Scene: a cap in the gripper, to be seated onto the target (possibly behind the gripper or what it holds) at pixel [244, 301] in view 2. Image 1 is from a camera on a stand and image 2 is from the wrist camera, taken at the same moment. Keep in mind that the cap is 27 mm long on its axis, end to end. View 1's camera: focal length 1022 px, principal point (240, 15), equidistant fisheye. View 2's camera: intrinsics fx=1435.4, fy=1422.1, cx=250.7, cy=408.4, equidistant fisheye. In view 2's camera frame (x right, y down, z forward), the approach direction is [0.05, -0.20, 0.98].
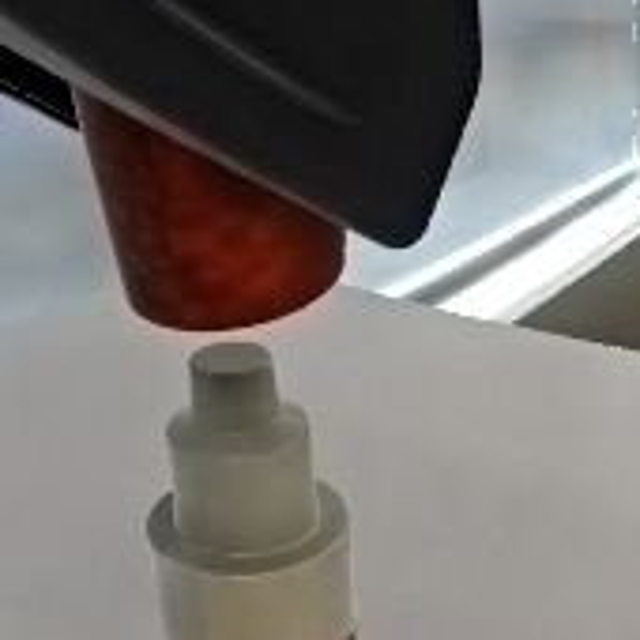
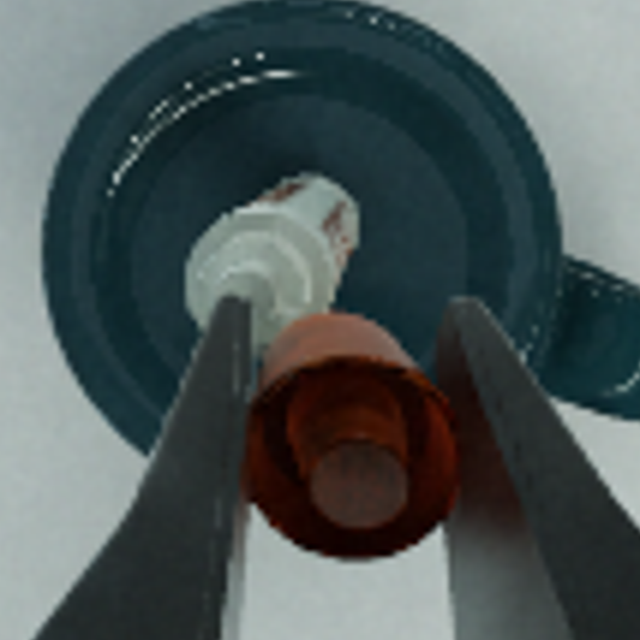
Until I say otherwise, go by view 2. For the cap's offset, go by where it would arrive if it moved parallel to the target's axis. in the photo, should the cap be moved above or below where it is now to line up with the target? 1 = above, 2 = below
1
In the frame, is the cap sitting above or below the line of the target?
Below
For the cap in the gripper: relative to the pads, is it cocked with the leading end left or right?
right
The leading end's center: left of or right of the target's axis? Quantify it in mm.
right, 9 mm
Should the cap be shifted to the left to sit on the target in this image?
Yes
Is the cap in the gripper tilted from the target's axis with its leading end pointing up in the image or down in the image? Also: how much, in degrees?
up, 9 degrees
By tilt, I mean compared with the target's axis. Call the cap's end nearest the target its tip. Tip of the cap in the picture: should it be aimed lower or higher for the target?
lower
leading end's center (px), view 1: (236, 276)
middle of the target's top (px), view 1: (230, 356)
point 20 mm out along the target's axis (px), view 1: (214, 109)
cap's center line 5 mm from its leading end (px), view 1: (223, 206)
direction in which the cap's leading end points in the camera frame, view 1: [0.16, 0.97, 0.20]
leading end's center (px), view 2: (335, 383)
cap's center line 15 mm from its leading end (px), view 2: (338, 438)
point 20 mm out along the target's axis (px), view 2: (232, 328)
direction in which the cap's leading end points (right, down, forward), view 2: [0.04, -0.34, 0.94]
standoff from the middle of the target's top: 11 mm
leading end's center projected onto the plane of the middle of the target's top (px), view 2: (335, 363)
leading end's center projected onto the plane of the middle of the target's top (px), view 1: (245, 423)
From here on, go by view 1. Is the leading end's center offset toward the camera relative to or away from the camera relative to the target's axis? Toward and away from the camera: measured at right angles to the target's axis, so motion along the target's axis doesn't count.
toward
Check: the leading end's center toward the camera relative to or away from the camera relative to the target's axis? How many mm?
toward, 11 mm
